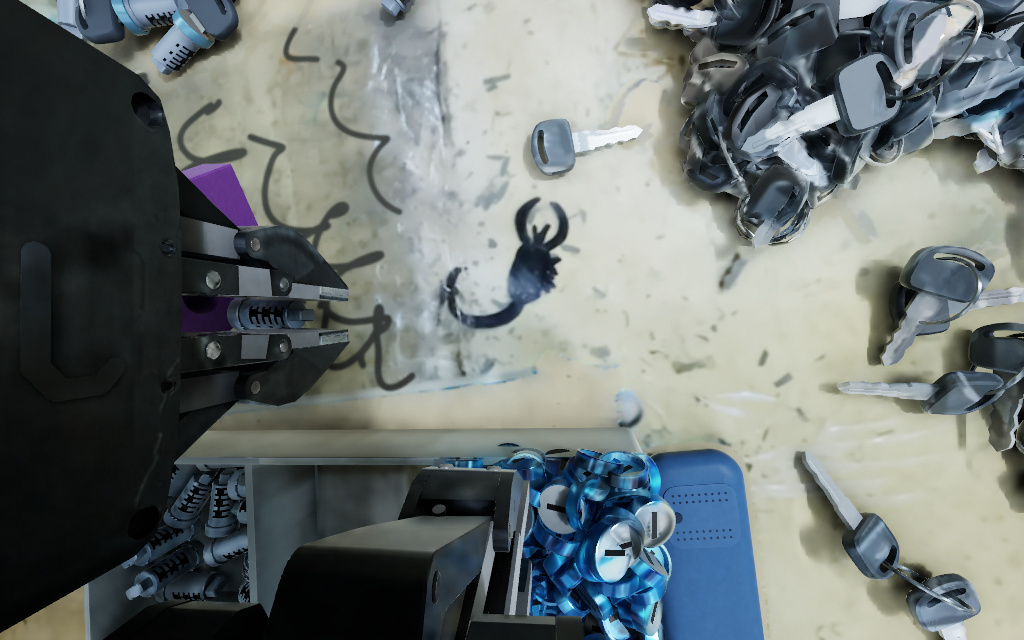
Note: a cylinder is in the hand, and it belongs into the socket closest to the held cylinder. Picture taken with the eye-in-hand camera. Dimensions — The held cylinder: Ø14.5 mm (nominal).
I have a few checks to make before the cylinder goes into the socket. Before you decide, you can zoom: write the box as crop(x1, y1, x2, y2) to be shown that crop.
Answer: crop(170, 230, 370, 430)
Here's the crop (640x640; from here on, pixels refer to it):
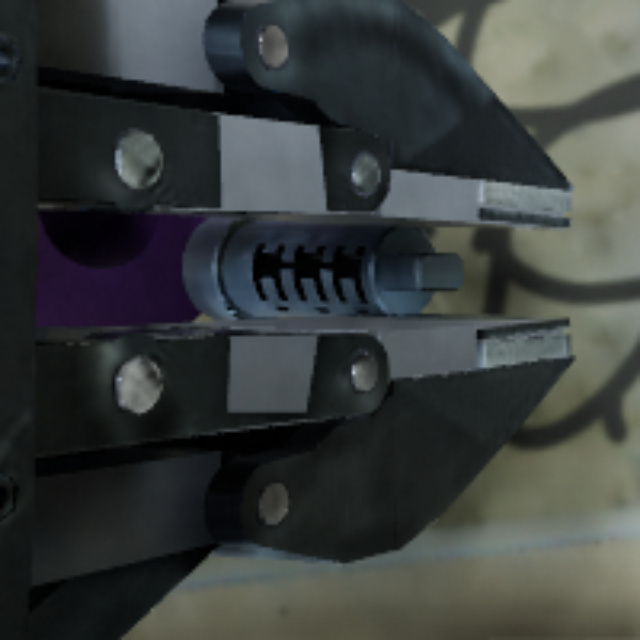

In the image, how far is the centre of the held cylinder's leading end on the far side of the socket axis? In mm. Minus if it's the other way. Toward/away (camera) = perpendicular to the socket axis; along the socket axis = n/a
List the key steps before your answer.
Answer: Leading end at (228, 267), socket at (102, 201)
Gap along the axis ≈ 14.3 mm
Pushed straight in, it lands at (130, 264)
Its miss has a component of 28.6 px away from the camera
Scale that way ≈ 6.89 px/mm
Offset = 28.6 / 6.89 = 4.2 mm
Answer: +4.2

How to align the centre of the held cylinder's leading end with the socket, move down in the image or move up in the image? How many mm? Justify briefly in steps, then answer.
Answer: Leading end at (228, 267), socket at (102, 201)
Gap along the axis ≈ 14.3 mm
Pushed straight in, it lands at (130, 264)
Its miss has a component of 62.4 px down in the image
Scale that way ≈ 7.65 px/mm
Offset = 62.4 / 7.65 = 8.2 mm
Answer: up, 8.2 mm

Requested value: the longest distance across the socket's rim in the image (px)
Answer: 136 px

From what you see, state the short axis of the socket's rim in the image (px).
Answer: 122 px

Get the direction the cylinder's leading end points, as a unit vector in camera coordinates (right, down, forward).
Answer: [-0.99, -0.02, 0.16]

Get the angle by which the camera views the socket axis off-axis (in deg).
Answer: 45°

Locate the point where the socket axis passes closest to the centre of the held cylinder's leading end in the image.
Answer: (202, 203)

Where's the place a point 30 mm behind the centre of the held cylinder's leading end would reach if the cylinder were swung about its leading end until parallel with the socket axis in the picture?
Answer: (441, 273)
